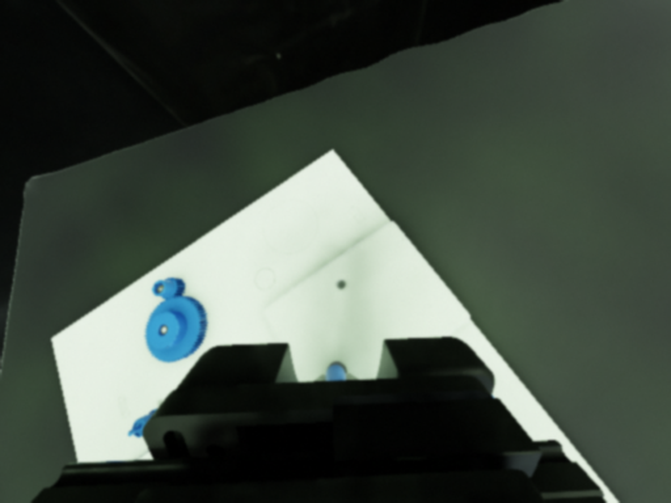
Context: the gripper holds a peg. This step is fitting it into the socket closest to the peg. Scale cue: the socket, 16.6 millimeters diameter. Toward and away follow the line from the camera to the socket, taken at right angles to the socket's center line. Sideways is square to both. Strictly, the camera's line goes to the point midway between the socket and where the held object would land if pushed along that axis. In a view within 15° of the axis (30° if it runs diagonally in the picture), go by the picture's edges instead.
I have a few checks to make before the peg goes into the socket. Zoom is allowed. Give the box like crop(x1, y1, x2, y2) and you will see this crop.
crop(250, 290, 390, 430)
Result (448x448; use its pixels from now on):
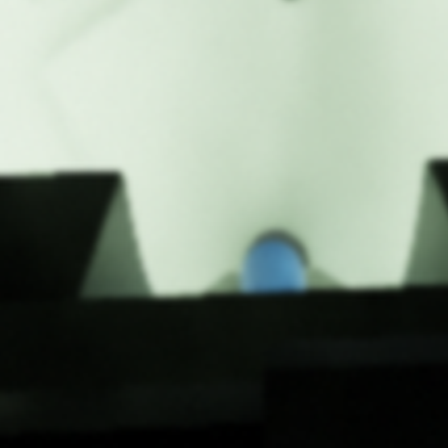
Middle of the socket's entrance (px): (277, 264)
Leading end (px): (272, 273)
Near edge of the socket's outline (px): (288, 232)
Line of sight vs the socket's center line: 19°
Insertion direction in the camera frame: [0.13, 0.22, 0.97]
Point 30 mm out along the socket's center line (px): (260, 314)

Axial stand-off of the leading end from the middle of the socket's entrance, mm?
Hard to tell at this size: about 0 to 14 mm. A closer look would settle it.
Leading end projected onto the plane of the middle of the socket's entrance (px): (274, 265)
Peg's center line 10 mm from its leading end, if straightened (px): (266, 288)

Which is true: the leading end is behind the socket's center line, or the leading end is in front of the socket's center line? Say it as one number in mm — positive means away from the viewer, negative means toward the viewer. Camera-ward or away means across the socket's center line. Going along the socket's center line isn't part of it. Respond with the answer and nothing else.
0.5

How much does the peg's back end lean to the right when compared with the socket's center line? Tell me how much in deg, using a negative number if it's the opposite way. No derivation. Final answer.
7
